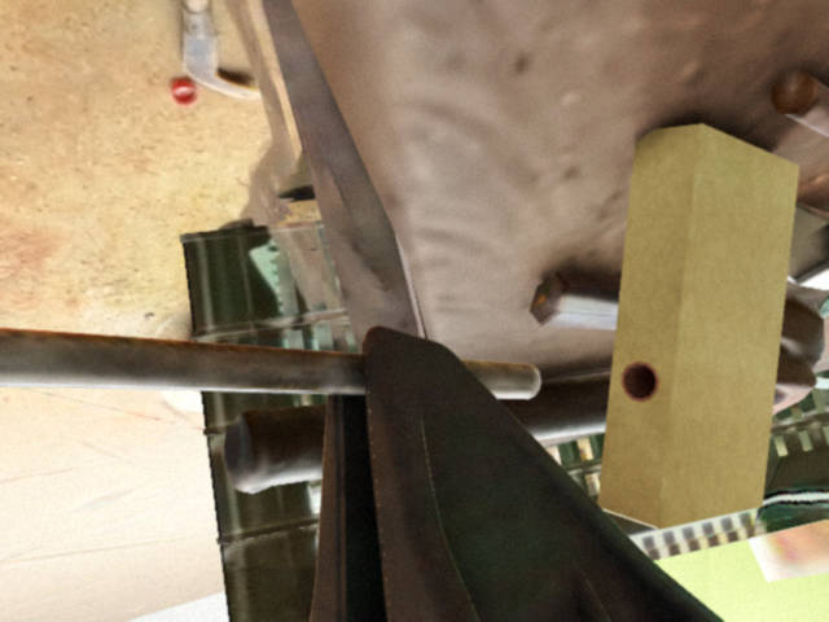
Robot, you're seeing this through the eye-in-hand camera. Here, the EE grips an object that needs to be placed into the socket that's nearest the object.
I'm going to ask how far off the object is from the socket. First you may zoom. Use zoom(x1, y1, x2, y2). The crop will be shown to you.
zoom(340, 200, 660, 520)
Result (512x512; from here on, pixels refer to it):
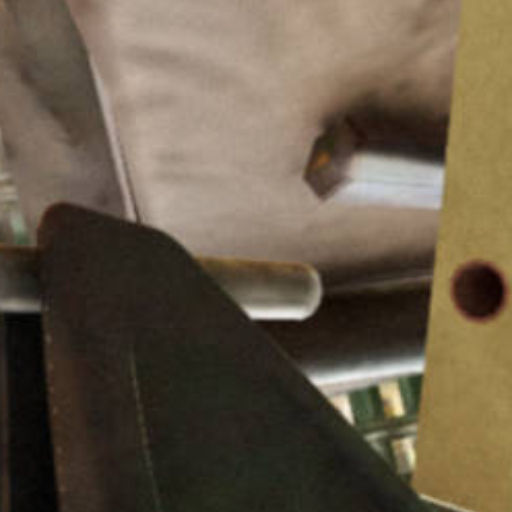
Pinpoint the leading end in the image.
(299,290)
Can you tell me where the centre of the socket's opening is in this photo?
(478,290)
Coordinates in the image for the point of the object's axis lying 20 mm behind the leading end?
(139,283)
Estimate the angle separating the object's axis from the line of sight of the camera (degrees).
42
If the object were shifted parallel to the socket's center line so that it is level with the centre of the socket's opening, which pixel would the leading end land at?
(492,291)
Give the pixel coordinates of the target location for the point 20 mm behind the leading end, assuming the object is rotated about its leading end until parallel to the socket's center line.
(141,289)
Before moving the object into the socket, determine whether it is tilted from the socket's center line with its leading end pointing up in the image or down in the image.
down
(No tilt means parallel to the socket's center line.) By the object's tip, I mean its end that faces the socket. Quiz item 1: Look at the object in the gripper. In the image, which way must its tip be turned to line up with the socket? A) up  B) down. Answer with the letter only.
A
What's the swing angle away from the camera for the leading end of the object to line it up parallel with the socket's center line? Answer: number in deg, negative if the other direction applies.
1
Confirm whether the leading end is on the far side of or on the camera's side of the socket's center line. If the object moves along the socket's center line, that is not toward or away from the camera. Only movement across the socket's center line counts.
camera's side
